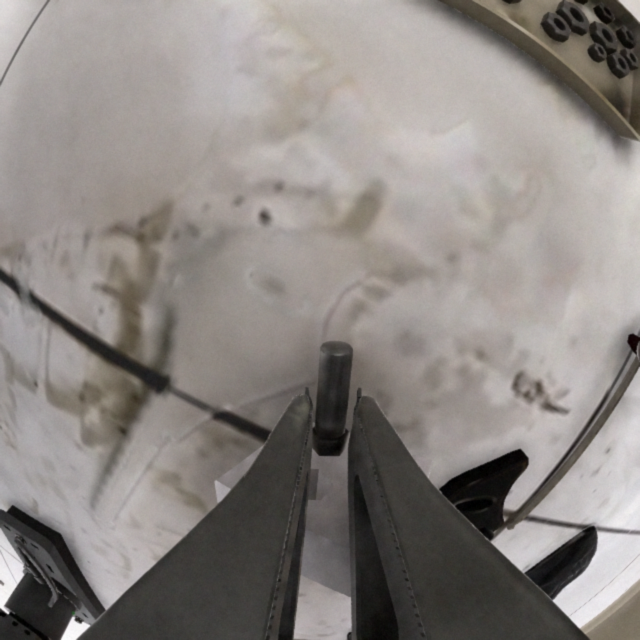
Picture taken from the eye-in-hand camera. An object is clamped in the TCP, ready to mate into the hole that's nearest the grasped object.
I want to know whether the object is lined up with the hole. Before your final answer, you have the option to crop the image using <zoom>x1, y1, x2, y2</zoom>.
<zoom>190, 270, 480, 560</zoom>
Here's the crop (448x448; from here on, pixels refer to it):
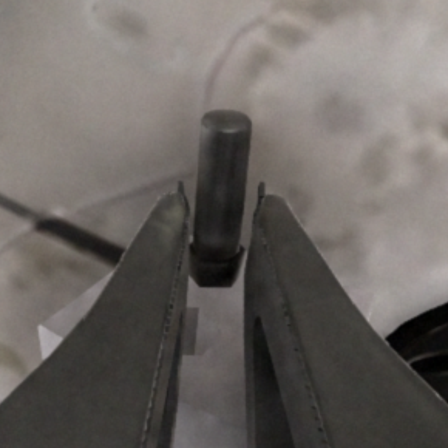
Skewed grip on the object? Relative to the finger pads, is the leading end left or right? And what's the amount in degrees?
left, 1 degree
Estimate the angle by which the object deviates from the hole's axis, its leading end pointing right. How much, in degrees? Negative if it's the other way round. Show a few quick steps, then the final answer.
Leading end at (213, 273)
30 mm back along its center line: (226, 126)
If it were straight, that would be at (229, 121)
The difference has a component of 3.7 px left
At about 6.31 px/mm, that's 3.7 / 6.31 = 0.6 mm
Its tail end leans asin(0.6 / 30) = 1° that way, so its leading end points right
=> 1
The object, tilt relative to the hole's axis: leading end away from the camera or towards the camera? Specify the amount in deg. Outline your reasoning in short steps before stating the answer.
If it were straight, the object would be seen about 53° from end-on
It's seen about 49° from end-on
Its tail end leans 53 - 49 = 4° towards the camera, so its leading end points away from the camera
=> away, 4 degrees
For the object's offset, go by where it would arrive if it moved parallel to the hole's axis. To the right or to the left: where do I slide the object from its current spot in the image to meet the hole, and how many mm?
To the left, 5.7 mm
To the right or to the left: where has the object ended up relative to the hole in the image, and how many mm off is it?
To the right, 5.7 mm
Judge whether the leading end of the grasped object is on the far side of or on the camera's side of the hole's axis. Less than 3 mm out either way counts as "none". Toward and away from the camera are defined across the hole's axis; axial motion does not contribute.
none
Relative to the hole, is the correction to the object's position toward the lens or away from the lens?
Away from the lens
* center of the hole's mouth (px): (179, 329)
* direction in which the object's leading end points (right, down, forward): [-0.05, 0.95, 0.32]
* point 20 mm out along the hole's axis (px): (184, 251)
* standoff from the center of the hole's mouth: 16.8 mm
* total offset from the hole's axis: 5.9 mm
